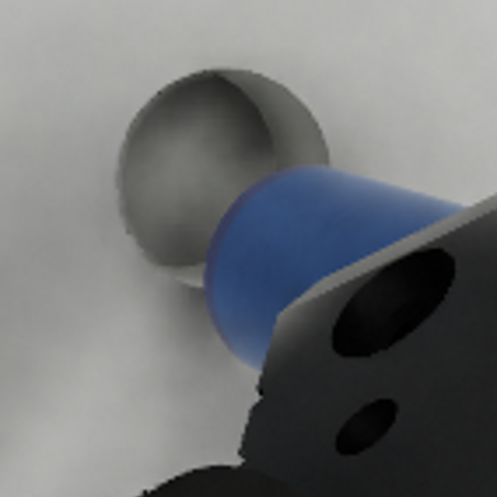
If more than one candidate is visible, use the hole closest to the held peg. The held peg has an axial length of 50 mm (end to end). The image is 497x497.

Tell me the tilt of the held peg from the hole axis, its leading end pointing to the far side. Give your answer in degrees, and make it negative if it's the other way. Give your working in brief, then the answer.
If it were straight, the held peg would be seen about 21° from end-on
It's seen about 27° from end-on
Its tail end leans 27 - 21 = 6° to the far side, so its leading end points to the near side
Answer: -6
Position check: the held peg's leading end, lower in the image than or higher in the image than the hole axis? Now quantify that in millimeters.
Lower, 4.8 mm
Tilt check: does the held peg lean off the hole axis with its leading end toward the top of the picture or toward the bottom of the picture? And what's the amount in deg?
Up, 1°
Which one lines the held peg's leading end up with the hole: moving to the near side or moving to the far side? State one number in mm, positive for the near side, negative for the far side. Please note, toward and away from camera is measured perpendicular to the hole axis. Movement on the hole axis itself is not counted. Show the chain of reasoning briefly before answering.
Leading end at [304, 272], hole at [227, 180]
Gap along the axis ≈ 9.8 mm
Pushed straight in, it lands at [262, 257]
Its miss has a component of 57.6 px to the far side
Scale that way ≈ 12.51 px/mm
Offset = 57.6 / 12.51 = 4.6 mm
Answer: 4.6
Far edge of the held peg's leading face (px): [395, 301]
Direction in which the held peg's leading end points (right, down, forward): [-0.54, -0.22, 0.81]
